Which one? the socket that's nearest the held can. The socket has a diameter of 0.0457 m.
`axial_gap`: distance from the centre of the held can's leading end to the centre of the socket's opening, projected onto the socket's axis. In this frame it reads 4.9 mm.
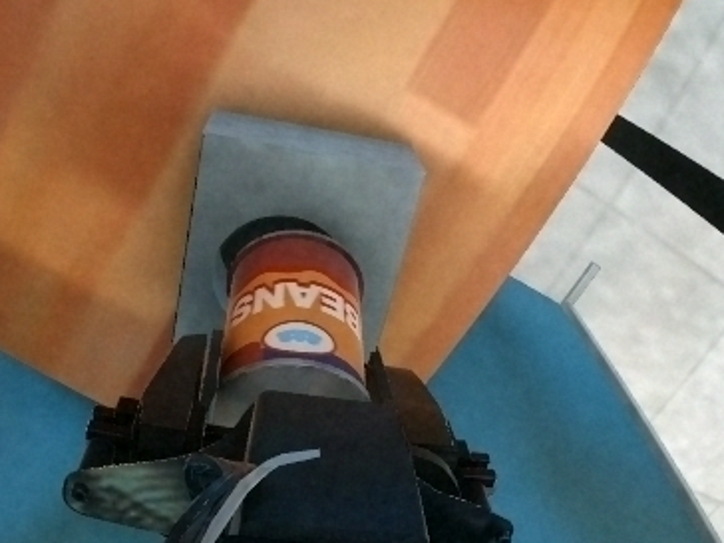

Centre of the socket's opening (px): (279, 278)
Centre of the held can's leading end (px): (295, 286)
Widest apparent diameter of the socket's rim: 136 px
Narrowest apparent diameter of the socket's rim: 120 px
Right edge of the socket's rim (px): (347, 280)
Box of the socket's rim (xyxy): [212, 215, 347, 336]
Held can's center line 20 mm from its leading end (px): (293, 327)
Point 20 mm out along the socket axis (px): (278, 308)
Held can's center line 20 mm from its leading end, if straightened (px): (294, 316)
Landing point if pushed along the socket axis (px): (295, 279)
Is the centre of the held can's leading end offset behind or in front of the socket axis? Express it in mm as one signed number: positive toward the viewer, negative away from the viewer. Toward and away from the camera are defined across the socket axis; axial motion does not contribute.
0
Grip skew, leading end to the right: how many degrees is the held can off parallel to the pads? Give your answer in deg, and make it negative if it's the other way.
0
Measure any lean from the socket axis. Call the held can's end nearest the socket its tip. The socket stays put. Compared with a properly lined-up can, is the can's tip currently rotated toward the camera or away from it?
The tip is rotated 12° toward the camera.
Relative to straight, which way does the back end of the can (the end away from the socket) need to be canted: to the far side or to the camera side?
Camera side
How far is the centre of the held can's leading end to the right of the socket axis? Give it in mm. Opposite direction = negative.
5
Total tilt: 12°
